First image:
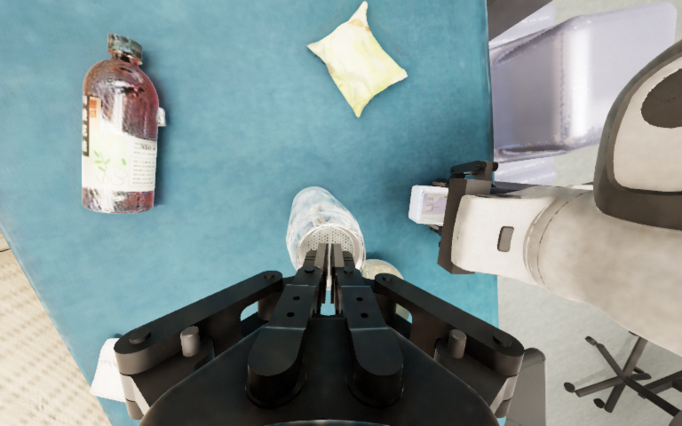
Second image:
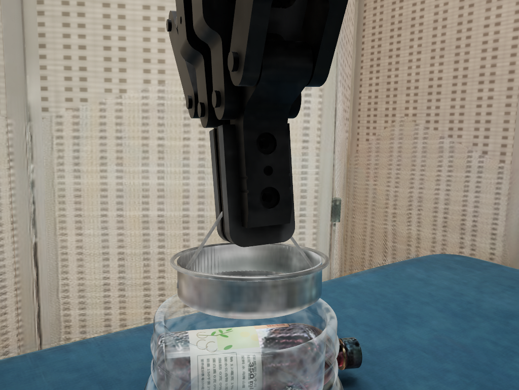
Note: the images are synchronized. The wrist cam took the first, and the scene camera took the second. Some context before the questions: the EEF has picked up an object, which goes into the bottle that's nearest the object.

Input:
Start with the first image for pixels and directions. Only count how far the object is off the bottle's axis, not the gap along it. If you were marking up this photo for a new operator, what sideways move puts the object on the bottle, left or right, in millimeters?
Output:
Left, 1.0 mm

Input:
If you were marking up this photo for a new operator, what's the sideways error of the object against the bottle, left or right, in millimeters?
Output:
Right, 1.0 mm

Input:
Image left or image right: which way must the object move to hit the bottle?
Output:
Image left

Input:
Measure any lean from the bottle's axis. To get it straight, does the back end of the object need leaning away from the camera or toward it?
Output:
Away from the camera

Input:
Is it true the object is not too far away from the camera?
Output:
Yes

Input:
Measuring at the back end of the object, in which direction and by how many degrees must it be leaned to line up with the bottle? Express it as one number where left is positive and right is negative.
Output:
-3.9°
